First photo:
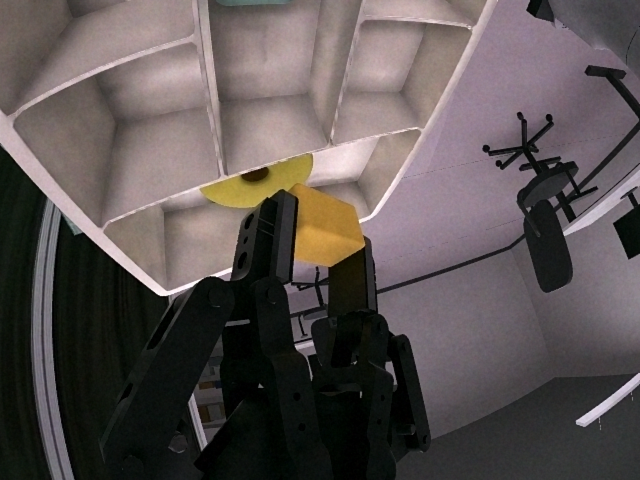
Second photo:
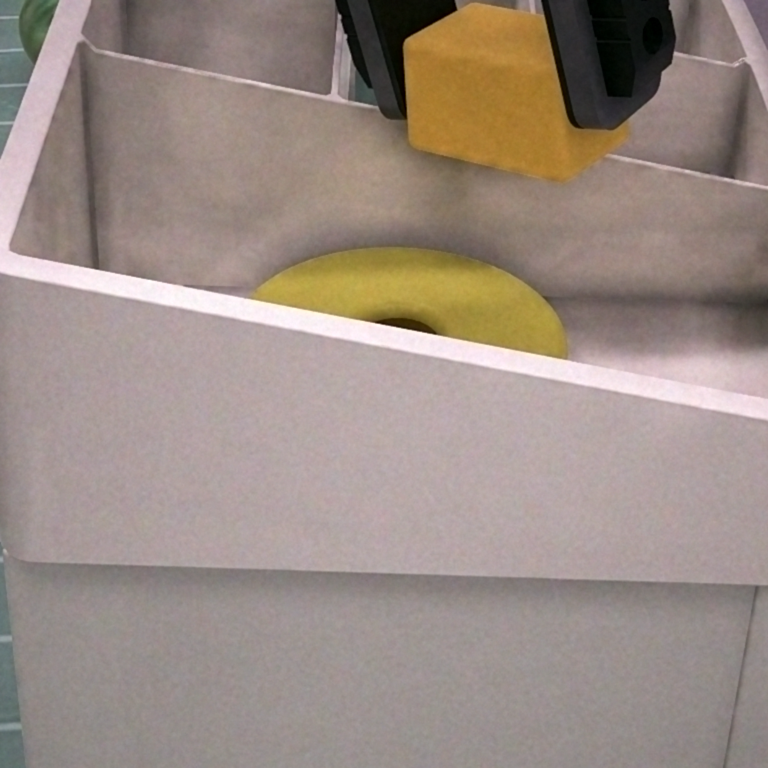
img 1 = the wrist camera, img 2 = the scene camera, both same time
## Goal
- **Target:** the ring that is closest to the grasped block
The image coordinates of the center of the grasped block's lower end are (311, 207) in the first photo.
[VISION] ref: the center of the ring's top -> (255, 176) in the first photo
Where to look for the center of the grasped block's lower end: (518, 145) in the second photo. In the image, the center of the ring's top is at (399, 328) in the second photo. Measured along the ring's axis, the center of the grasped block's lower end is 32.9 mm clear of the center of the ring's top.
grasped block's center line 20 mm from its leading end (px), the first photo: (318, 245)
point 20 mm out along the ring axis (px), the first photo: (261, 207)
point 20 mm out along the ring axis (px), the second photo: (403, 239)
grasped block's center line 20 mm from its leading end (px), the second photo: (515, 46)
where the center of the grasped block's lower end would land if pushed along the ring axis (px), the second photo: (507, 292)
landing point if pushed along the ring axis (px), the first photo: (295, 153)
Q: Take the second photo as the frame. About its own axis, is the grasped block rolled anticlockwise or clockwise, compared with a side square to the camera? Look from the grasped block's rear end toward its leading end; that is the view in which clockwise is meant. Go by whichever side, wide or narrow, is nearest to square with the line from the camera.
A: clockwise
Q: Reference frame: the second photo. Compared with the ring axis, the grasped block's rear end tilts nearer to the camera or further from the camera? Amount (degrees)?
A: further, 4 degrees
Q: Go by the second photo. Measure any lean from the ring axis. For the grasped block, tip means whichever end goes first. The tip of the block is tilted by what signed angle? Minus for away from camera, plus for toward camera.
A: +4°
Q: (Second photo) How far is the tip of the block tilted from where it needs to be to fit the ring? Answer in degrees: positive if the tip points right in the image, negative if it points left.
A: +5°
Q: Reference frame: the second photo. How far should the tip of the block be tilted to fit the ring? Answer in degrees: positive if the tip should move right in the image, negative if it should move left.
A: -5°
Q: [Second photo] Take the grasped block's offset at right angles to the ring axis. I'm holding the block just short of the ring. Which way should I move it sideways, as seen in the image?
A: Left.
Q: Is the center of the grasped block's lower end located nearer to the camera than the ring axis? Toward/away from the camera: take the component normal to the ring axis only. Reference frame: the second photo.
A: no
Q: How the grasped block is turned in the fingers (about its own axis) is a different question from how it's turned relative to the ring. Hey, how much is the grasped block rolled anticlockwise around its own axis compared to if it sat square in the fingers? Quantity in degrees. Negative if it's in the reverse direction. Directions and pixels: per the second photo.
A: 2
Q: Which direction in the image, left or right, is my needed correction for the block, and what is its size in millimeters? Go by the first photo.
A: Left, 23.3 mm
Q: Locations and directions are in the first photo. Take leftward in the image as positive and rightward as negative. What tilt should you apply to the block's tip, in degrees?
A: 5°
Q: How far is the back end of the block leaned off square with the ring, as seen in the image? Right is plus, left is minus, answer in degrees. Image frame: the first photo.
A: -5°
